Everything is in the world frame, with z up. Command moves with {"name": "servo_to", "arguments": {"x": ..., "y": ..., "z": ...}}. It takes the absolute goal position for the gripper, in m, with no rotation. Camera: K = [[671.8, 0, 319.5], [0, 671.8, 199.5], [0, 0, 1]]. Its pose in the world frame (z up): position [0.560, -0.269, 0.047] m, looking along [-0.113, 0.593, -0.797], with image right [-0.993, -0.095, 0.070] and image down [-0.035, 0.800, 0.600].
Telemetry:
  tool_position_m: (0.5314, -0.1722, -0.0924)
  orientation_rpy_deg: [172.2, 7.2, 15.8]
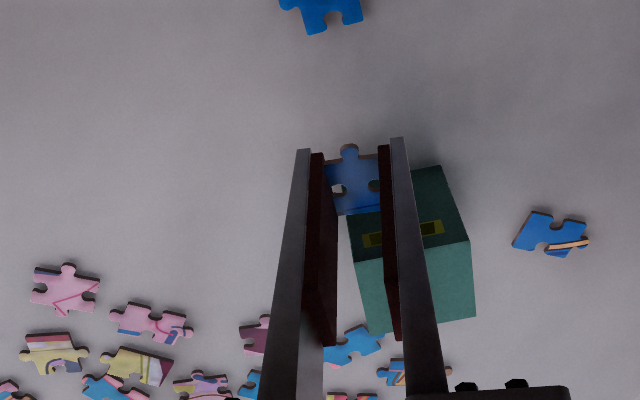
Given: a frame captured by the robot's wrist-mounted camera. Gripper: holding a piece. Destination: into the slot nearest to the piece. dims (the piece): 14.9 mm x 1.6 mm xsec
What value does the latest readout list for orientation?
[172.2, 7.2, 15.8]
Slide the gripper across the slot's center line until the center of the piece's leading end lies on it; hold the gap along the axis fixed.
{"name": "servo_to", "arguments": {"x": 0.5225, "y": -0.1749, "z": -0.0896}}
